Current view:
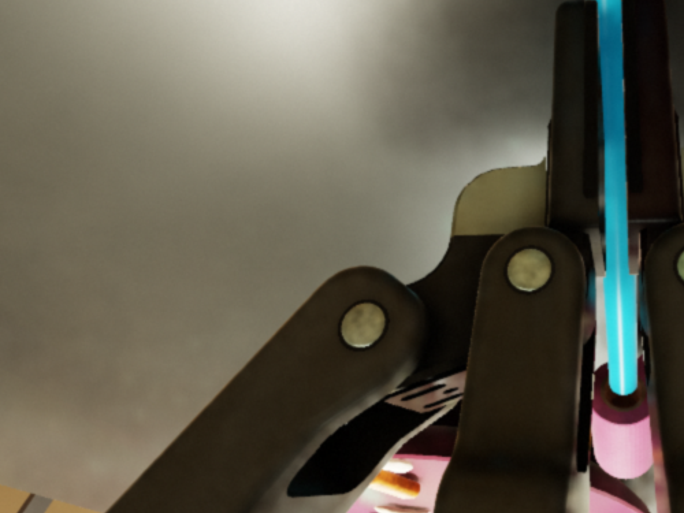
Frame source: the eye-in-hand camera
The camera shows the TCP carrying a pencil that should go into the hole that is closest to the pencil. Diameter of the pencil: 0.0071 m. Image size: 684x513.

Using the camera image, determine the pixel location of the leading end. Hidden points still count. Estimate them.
[623, 383]

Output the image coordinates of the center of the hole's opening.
[623, 390]

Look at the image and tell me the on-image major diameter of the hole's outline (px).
38 px

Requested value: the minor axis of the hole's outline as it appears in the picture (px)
35 px

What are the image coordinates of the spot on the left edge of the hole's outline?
[603, 390]

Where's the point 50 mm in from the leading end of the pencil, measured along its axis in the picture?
[618, 235]

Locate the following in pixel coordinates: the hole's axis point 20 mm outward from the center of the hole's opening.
[621, 349]

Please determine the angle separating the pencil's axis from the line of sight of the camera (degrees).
35°

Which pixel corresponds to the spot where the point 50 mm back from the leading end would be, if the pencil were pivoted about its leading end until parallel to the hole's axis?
[619, 255]

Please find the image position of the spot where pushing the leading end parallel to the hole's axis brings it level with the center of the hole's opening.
[623, 390]

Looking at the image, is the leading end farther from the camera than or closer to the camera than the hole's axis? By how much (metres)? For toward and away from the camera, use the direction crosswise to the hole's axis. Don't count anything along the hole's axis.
closer, 0.0002 m

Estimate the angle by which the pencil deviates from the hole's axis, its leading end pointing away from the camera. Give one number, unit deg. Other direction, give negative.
-7
